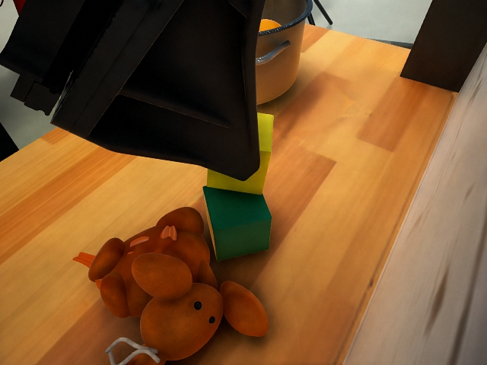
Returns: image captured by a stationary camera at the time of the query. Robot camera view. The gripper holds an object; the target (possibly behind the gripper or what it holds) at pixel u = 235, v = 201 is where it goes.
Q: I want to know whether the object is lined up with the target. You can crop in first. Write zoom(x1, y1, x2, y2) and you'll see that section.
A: zoom(160, 90, 340, 270)
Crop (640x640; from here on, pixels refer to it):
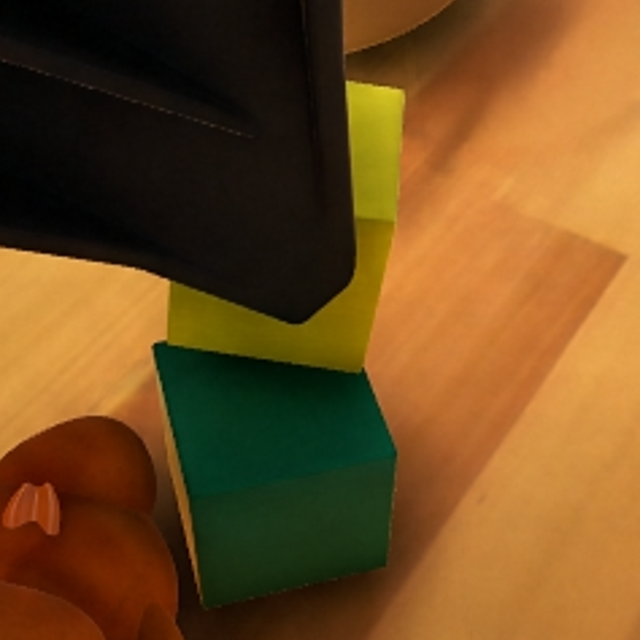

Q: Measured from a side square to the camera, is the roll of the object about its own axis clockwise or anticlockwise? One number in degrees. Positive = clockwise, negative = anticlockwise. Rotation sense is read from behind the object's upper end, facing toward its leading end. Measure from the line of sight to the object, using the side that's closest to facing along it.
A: 1

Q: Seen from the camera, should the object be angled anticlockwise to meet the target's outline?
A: Yes

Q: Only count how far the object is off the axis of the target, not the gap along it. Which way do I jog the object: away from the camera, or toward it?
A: toward

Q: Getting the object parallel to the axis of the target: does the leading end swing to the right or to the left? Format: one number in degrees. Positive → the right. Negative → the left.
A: 7

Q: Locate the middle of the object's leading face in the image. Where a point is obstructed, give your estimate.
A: [274, 289]

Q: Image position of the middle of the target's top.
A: [269, 395]

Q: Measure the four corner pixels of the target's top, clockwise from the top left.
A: [149, 340], [341, 303], [400, 454], [187, 500]

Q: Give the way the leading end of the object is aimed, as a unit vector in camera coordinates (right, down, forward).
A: [-0.11, 0.68, 0.72]

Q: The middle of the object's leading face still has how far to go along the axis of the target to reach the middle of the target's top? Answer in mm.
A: 3.1 mm

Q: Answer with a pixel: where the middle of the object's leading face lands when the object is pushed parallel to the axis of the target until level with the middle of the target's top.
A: [275, 304]
